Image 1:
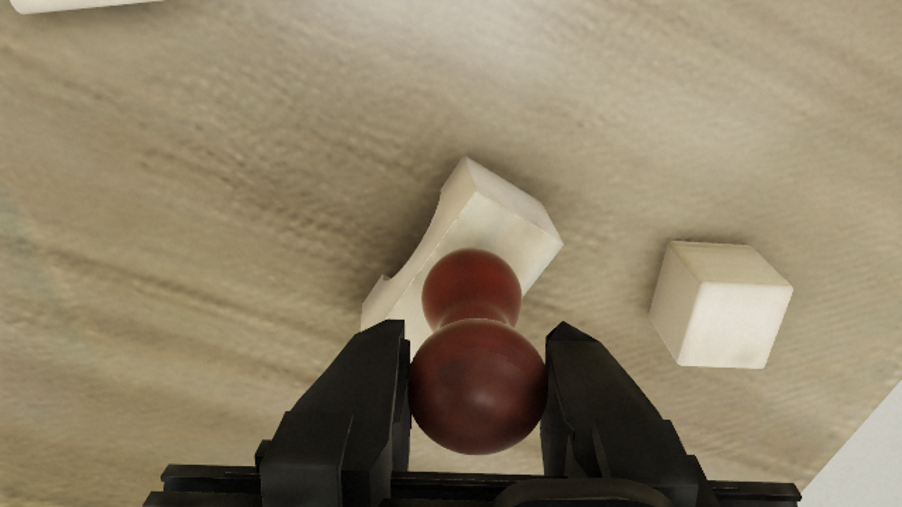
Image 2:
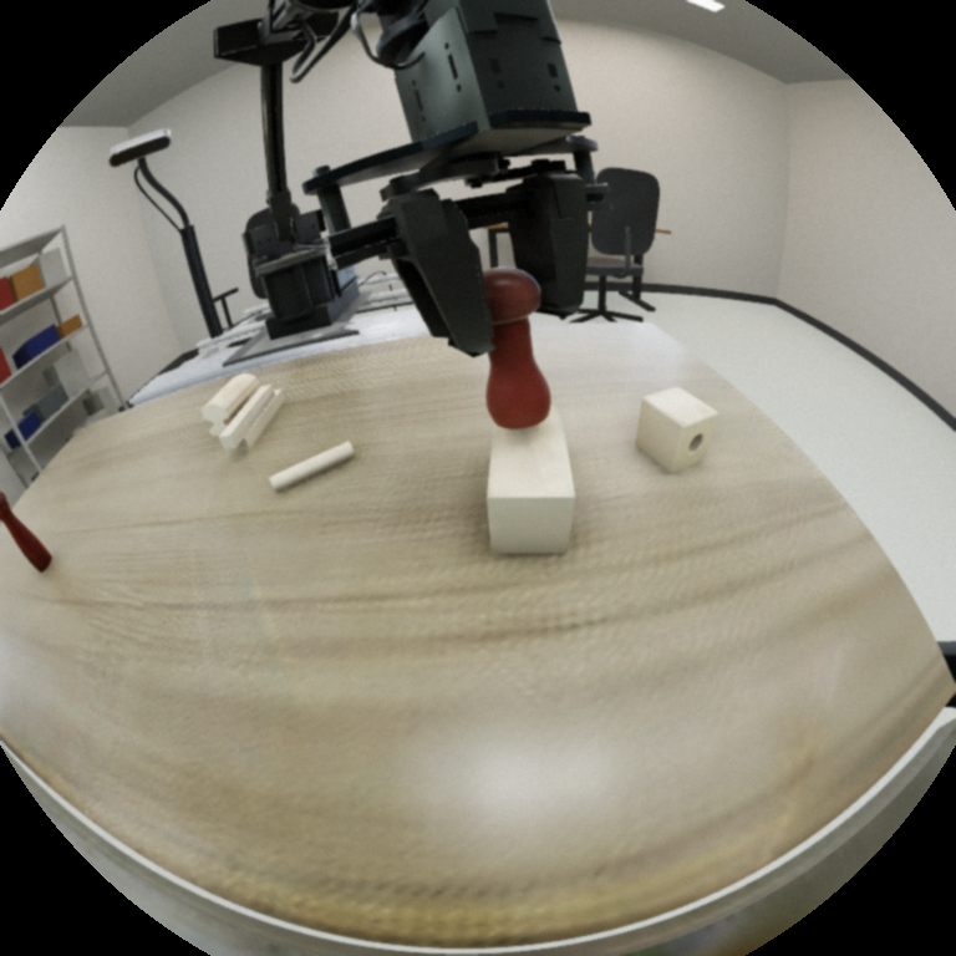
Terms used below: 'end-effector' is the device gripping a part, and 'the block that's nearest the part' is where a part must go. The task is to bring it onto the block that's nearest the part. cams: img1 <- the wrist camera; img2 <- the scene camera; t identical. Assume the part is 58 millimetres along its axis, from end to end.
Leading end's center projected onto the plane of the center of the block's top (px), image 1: [468, 273]
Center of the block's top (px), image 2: [529, 443]
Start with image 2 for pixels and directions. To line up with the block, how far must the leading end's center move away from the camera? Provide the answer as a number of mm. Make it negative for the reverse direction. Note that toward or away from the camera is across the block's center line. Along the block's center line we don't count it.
-9.2
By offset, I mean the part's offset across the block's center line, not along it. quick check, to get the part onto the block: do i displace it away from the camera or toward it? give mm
toward the camera, 9.2 mm
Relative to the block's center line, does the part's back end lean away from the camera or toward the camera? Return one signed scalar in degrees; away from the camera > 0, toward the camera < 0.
1
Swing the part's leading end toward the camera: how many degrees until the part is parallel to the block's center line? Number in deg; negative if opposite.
-1
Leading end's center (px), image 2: [520, 414]
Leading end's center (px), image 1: [471, 287]
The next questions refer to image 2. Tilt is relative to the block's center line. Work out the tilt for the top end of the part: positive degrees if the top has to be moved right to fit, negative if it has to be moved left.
+7°
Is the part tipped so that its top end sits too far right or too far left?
left
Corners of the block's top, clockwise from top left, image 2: [494, 405], [559, 404], [576, 496], [485, 497]
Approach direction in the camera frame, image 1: [-0.08, -0.45, 0.89]
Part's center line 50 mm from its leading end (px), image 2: [499, 290]
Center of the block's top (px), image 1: [458, 303]
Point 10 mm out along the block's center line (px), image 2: [529, 421]
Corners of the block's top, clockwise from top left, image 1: [475, 190], [565, 244], [443, 399], [357, 358]
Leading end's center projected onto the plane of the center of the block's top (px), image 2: [521, 430]
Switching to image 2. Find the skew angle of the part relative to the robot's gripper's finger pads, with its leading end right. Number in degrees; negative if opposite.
-1
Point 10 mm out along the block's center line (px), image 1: [461, 322]
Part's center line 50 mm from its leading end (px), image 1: [477, 395]
